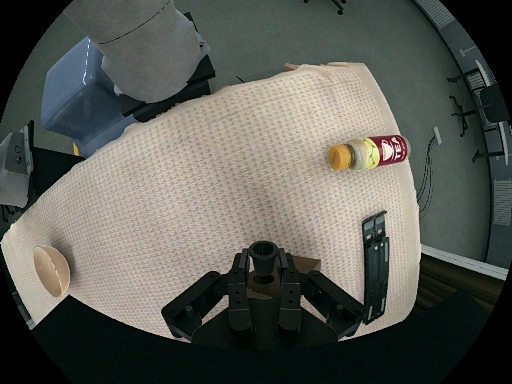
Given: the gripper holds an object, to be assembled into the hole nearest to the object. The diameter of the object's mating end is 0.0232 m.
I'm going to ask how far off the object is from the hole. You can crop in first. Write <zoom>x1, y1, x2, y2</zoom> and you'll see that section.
<zoom>190, 220, 290, 320</zoom>
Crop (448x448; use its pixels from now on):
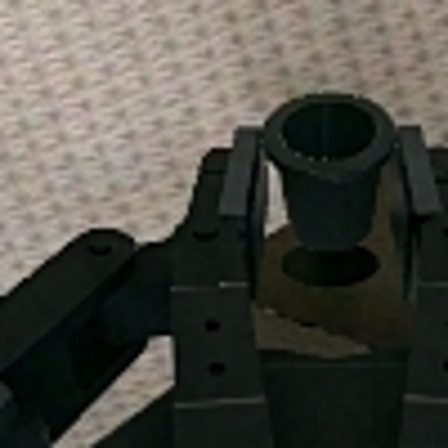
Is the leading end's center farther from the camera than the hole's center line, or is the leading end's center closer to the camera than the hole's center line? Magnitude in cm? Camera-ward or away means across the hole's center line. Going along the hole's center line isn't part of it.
Can't tell exactly from this view: somewhere between 1.00 cm closer and 0.10 cm farther. A closer look or another angle would help.
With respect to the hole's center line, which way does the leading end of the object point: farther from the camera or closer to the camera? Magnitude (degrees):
20° farther
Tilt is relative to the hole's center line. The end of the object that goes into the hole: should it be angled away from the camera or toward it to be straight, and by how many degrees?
Toward the camera, 20°
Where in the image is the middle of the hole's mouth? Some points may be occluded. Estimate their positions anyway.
(329, 263)
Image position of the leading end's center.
(330, 224)
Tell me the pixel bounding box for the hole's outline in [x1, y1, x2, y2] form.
[280, 241, 379, 287]
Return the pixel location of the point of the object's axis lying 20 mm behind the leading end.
(329, 164)
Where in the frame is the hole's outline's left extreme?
(280, 263)
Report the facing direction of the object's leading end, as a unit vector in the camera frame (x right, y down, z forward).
[0.04, 0.93, 0.36]
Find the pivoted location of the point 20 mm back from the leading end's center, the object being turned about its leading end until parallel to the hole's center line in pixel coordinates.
(330, 149)
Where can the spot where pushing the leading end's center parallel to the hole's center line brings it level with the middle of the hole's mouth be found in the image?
(330, 274)
